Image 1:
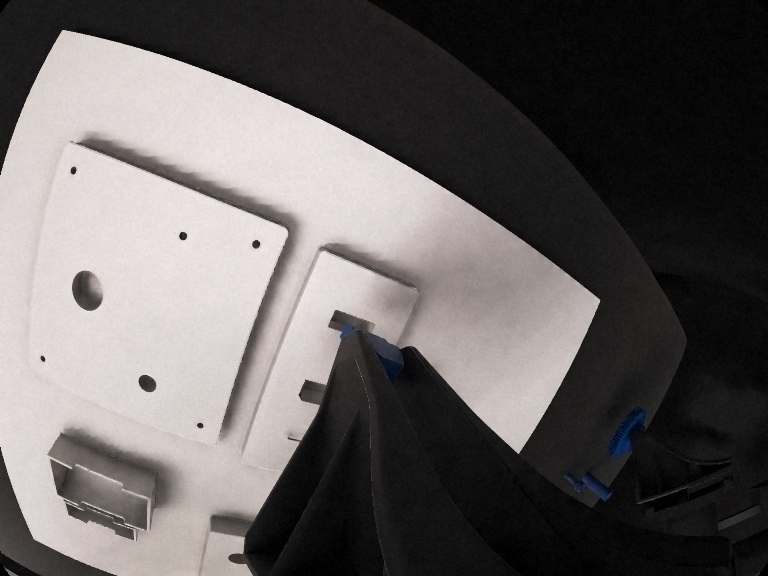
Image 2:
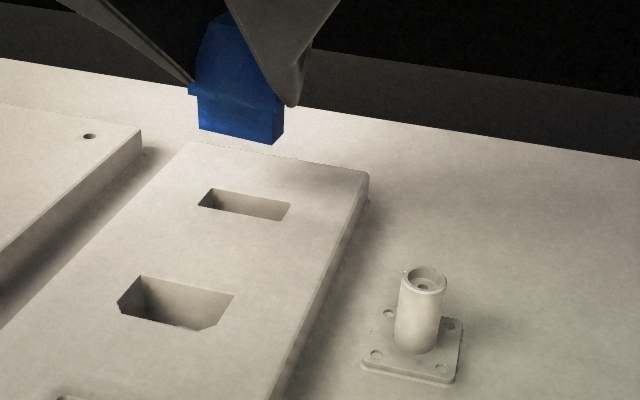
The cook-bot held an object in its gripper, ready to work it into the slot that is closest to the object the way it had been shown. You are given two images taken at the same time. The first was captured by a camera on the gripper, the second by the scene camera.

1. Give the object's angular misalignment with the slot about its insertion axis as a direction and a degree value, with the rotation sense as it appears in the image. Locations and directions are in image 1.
clockwise 5 deg

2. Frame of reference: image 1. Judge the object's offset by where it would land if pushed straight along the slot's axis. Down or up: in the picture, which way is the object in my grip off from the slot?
up

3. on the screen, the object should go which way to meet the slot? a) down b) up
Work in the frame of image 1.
a

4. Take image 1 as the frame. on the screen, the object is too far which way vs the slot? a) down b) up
b

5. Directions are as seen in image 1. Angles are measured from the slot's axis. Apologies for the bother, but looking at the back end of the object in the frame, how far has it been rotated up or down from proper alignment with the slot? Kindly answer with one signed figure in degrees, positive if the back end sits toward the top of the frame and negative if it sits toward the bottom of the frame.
-2°

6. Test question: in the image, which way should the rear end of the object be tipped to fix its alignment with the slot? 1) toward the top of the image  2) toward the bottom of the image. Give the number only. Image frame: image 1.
1
